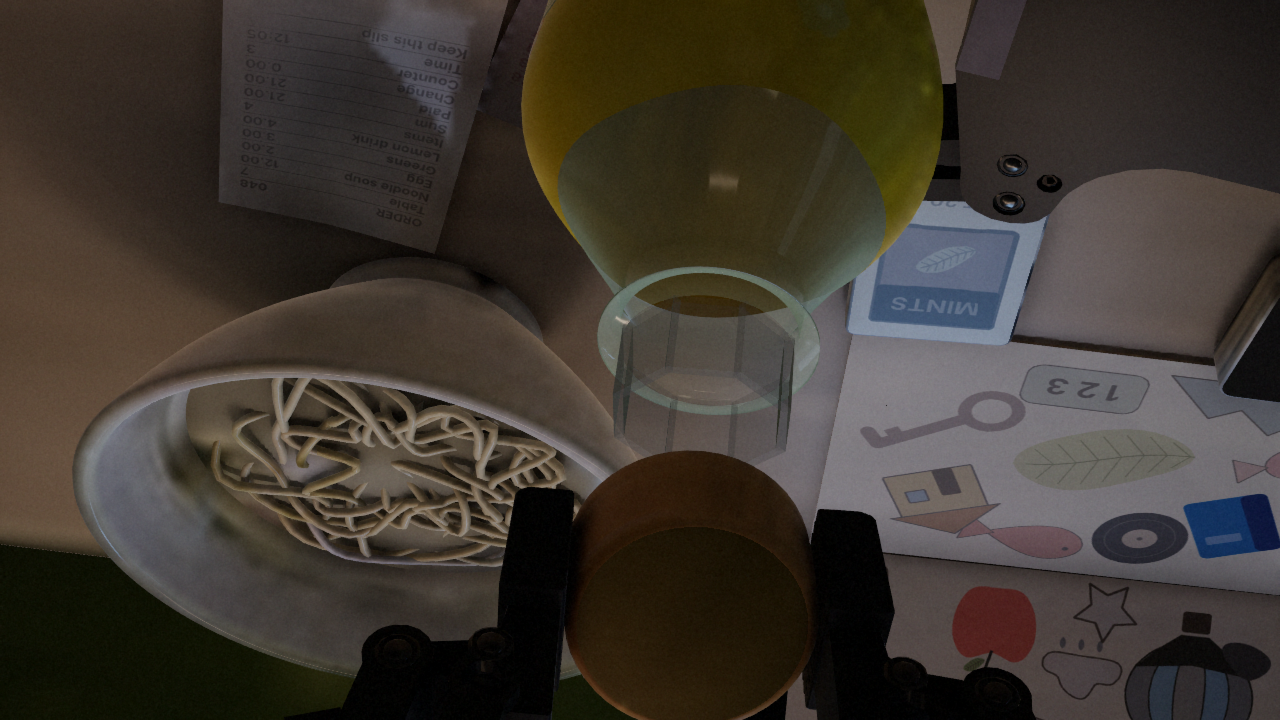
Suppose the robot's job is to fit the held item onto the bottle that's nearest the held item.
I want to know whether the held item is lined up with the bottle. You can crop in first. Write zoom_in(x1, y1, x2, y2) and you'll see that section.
zoom_in(460, 210, 970, 720)
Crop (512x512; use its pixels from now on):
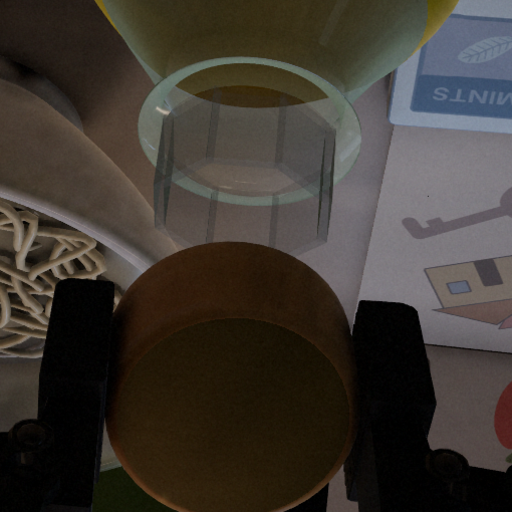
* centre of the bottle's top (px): (241, 214)
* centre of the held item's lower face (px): (228, 349)
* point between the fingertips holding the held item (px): (230, 358)
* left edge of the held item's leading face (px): (106, 342)
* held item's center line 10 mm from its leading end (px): (231, 391)
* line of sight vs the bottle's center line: 54°
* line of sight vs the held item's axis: 30°
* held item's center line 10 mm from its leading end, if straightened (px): (221, 419)
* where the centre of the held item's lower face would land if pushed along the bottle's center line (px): (241, 215)

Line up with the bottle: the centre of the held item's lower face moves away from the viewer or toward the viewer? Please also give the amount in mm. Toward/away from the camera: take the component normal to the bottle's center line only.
toward, 0.3 mm

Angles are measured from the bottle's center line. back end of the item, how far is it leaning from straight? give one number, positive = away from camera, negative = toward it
-29°

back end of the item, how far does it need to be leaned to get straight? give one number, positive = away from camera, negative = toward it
+29°

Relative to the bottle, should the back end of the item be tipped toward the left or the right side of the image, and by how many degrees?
Toward the left side, 5 degrees
